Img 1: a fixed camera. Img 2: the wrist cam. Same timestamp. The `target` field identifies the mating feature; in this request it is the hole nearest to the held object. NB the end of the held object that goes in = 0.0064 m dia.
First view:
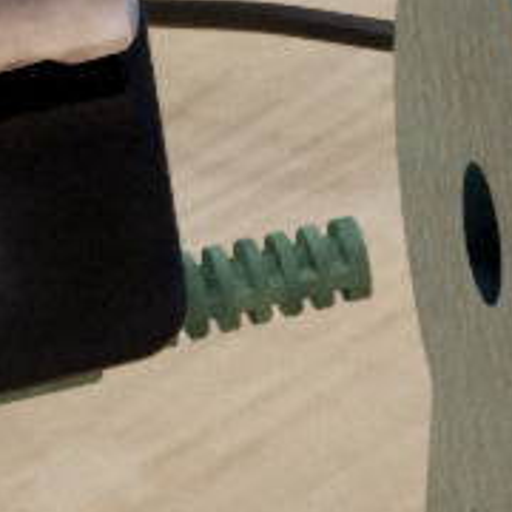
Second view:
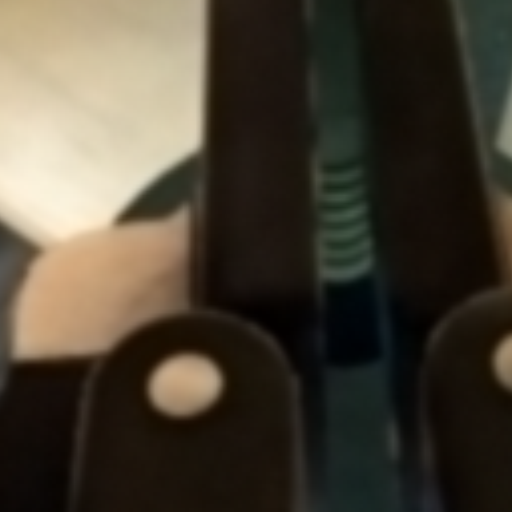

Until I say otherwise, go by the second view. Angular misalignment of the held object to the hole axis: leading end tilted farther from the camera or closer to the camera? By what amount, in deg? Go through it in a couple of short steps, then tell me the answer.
If it were straight, the held object would be seen about 37° from end-on
It's seen about 43° from end-on
Its tail end leans 43 - 37 = 6° farther from the camera, so its leading end points closer to the camera
Answer: Closer, 6°

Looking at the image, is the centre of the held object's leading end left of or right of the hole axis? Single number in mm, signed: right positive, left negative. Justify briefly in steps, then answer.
Leading end at (338, 255), hole at (346, 318)
Gap along the axis ≈ 8.6 mm
Pushed straight in, it lands at (340, 316)
Its miss has a component of 6.0 px left
Scale that way ≈ 11.8 px/mm
Offset = 6.0 / 11.8 = 0.5 mm
Answer: -0.5
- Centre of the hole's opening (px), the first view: (481, 234)
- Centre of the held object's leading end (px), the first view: (360, 256)
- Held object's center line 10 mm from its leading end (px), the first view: (217, 289)
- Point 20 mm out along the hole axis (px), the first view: (193, 273)
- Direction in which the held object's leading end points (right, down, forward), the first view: [0.94, -0.22, 0.25]
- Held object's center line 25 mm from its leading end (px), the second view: (327, 26)
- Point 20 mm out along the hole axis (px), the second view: (342, 167)
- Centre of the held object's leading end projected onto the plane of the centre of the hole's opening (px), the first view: (483, 240)
